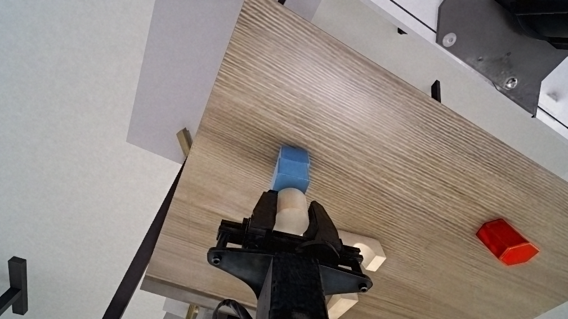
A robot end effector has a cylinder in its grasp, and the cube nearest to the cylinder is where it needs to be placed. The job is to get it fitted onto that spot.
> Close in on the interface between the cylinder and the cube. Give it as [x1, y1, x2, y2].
[230, 140, 330, 240]
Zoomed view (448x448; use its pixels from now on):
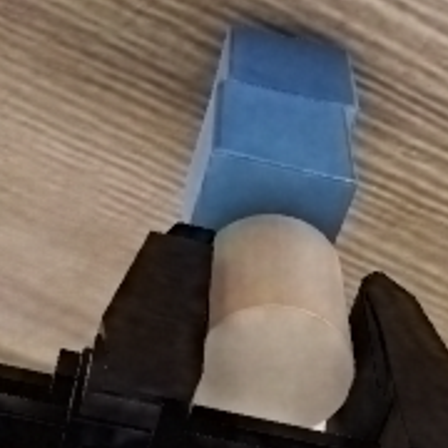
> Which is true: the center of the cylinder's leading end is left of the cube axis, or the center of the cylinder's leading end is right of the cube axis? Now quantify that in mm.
Right, 0.2 mm
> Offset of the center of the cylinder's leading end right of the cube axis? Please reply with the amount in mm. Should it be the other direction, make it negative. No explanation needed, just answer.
0.2
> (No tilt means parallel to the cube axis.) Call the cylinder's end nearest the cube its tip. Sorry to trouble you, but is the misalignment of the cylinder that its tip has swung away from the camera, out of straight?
Yes
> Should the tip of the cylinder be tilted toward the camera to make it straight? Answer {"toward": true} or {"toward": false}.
{"toward": true}
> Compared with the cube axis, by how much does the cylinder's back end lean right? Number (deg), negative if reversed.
0
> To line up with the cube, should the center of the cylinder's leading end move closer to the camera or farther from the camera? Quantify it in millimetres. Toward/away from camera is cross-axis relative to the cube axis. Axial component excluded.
Closer, 10.9 mm
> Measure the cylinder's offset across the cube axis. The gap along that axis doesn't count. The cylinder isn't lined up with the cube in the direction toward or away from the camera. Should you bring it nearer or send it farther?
Nearer
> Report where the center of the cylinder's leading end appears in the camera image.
[268, 274]
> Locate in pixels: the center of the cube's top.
[266, 225]
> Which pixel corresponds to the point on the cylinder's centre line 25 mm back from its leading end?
[271, 356]
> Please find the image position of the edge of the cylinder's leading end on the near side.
[267, 212]
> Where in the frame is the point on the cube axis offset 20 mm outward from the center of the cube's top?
[267, 291]
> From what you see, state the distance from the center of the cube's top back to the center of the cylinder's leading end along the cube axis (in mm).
1.8 mm
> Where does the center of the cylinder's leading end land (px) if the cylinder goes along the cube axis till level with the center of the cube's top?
[268, 268]
